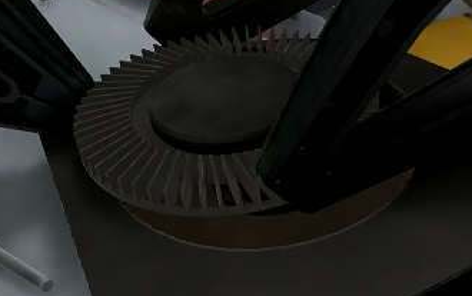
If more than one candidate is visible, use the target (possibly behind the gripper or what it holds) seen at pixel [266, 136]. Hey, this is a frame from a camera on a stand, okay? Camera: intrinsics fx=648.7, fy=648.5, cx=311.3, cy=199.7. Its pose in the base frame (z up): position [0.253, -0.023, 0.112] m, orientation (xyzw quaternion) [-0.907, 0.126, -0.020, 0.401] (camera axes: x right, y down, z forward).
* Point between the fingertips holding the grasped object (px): (219, 99)
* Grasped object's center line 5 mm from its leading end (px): (227, 94)
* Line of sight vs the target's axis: 53.4°
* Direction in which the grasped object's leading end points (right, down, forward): [0.05, 0.75, 0.66]
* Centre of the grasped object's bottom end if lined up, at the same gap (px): (265, 127)
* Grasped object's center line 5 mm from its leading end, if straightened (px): (226, 95)
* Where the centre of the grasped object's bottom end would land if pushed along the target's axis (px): (232, 125)
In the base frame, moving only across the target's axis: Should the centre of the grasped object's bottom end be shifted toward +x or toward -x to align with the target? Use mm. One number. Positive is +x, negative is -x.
5.9
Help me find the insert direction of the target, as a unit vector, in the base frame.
[0.00, 0.00, -1.00]
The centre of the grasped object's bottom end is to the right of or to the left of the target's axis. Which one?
Left
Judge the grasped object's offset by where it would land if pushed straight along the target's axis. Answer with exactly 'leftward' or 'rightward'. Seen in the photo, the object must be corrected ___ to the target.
rightward
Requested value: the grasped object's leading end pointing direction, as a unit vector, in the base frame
[-0.02, -0.02, -1.00]
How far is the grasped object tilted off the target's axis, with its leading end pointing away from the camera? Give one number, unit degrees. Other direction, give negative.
-1.3
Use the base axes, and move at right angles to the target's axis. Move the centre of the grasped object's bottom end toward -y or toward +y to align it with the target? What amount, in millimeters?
-y, 5.9 mm
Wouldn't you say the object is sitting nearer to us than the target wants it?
No
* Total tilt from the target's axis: 1.6°
